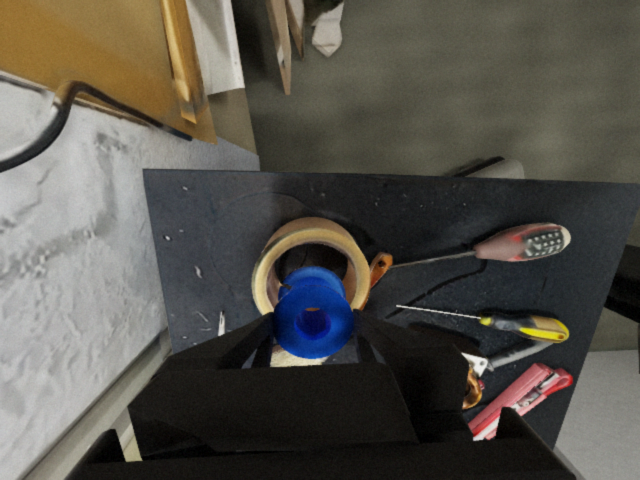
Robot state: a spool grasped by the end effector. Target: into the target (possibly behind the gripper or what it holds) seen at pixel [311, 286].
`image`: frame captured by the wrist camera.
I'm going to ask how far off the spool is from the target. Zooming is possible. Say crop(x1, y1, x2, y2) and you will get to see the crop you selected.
crop(230, 130, 430, 330)
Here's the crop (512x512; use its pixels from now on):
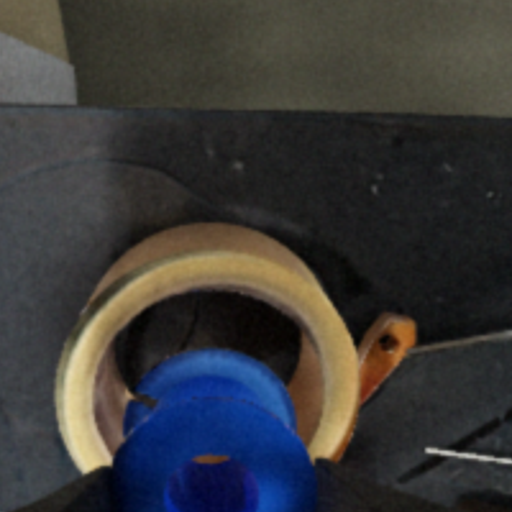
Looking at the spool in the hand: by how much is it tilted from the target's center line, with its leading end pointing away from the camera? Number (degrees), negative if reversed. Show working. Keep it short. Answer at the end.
If it were straight, the spool would be seen about 30° from end-on
It's seen about 28° from end-on
Its rear end leans 30 - 28 = 2° nearer to the camera, so its leading end points further from the camera
So: 2
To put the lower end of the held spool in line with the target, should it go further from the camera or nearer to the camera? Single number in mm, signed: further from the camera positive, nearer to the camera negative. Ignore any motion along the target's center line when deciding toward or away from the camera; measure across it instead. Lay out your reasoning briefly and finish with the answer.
Leading end at x=210, y=428, target at x=208, y=401
Gap along the axis ≈ 29.0 mm
Pushed straight in, it lands at x=209, y=384
Its miss has a component of 16.6 px nearer to the camera
Scale that way ≈ 2.69 px/mm
Offset = 16.6 / 2.69 = 6.2 mm
So: 6.2
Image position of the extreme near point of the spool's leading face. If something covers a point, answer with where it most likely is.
x=208, y=346
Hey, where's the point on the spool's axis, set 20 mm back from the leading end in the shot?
x=210, y=465
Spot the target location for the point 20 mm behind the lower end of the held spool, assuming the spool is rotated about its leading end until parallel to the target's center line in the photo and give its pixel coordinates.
x=210, y=467
